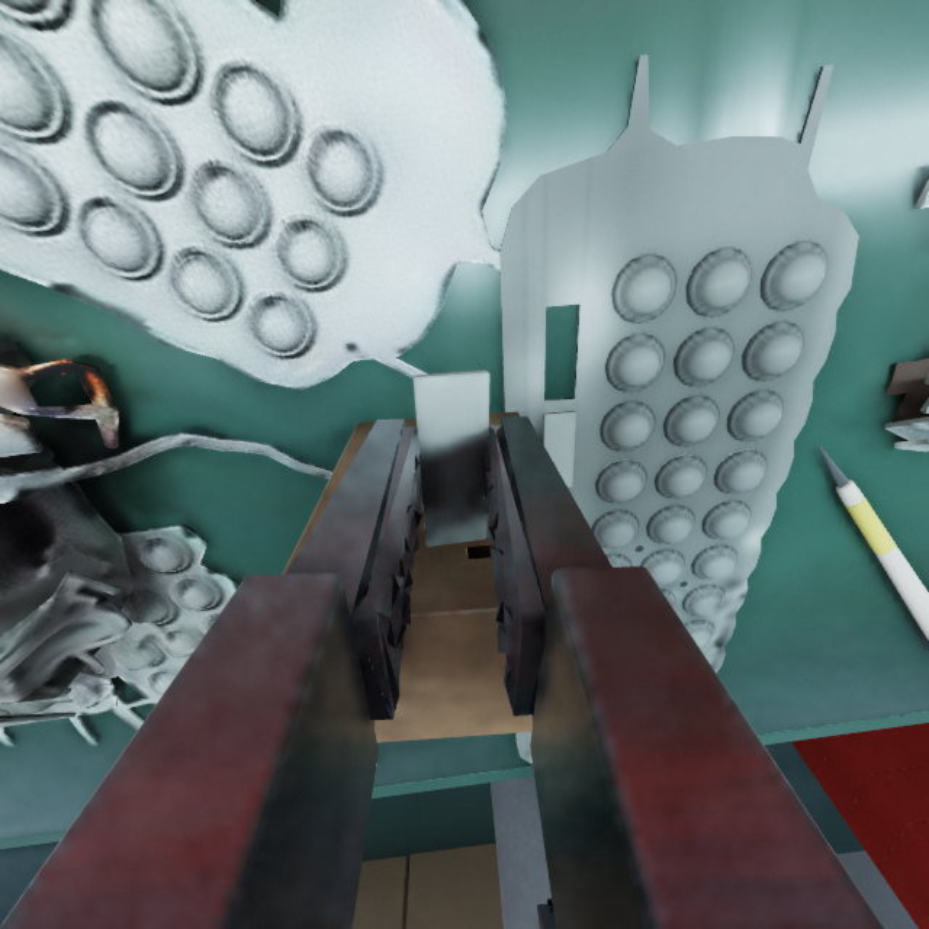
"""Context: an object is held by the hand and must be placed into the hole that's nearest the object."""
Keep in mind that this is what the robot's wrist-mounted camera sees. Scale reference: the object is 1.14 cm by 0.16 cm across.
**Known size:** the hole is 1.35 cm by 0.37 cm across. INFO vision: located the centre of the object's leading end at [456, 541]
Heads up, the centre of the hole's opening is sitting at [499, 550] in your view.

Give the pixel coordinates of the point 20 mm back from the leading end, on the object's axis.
[453, 445]

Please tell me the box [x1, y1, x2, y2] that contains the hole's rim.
[465, 542, 534, 559]

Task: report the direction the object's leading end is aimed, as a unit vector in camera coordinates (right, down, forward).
[0.01, 0.87, 0.50]

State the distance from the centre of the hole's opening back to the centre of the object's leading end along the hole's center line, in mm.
5.9

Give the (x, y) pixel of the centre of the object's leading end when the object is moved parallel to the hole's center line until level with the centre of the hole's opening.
[458, 565]

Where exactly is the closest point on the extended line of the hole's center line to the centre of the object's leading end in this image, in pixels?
[498, 527]

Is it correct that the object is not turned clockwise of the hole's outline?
Yes

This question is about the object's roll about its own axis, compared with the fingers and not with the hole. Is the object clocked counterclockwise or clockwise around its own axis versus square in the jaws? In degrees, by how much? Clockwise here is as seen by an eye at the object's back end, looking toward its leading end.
10° counterclockwise

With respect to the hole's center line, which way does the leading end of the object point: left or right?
Left

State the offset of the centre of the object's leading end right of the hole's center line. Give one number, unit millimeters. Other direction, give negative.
-8.2

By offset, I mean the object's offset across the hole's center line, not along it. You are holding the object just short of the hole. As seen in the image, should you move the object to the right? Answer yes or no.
Yes

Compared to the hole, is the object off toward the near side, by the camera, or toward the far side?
Toward the near side, 3.5 mm.

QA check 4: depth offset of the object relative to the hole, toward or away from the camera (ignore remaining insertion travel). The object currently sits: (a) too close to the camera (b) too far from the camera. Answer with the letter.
a

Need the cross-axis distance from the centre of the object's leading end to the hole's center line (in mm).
8.9
